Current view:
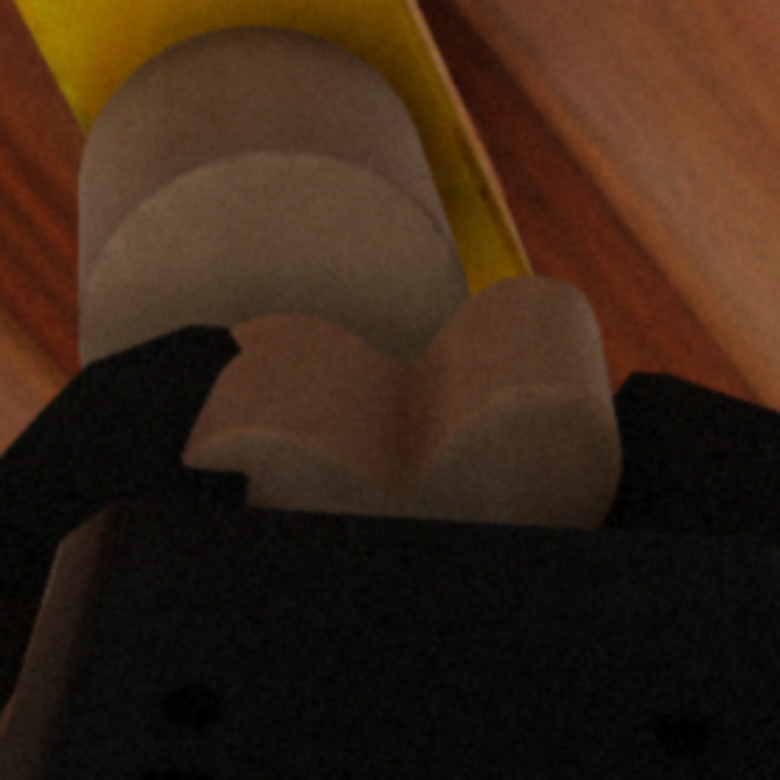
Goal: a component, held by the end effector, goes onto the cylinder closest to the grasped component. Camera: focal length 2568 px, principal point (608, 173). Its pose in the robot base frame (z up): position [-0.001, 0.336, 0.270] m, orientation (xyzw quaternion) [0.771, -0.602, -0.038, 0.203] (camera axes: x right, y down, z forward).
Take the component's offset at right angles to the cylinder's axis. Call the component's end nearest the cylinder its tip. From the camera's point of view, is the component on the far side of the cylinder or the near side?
The far side
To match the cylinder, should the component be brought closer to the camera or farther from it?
Closer
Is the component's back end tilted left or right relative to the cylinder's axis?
left
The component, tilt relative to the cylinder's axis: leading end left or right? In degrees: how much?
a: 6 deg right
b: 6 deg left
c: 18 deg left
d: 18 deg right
a
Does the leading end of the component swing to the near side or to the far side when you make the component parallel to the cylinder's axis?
near side
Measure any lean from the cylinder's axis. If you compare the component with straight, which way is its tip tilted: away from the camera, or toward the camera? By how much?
Away from the camera, 10 degrees
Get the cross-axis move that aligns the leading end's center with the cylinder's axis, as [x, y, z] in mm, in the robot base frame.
[1.2, 9.6, 0.0]
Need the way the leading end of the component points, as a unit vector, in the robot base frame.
[-0.12, -0.17, -0.98]
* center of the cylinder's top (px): (278, 334)
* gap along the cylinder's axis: 16.6 mm
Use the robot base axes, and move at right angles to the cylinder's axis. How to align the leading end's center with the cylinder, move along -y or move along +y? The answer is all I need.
+y
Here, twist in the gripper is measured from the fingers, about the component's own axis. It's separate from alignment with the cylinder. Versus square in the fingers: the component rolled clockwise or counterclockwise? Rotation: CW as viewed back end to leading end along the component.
counterclockwise
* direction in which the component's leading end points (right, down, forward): [-0.05, -0.21, 0.98]
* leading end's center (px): (430, 478)
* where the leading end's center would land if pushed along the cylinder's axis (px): (402, 372)
